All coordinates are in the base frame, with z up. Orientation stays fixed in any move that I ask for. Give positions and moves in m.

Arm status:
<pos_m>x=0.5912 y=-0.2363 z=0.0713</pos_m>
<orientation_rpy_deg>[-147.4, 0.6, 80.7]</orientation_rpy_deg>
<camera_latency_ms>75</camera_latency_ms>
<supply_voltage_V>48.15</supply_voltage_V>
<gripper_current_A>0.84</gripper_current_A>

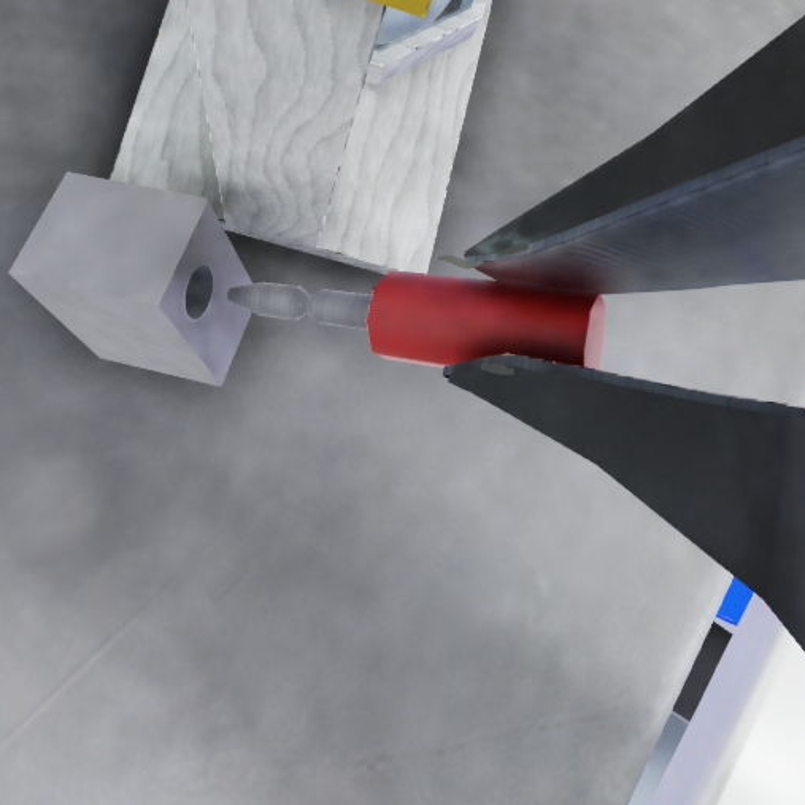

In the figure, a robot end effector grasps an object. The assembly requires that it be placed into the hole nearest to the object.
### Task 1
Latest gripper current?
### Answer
0.84 A
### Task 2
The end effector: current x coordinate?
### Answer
0.5912
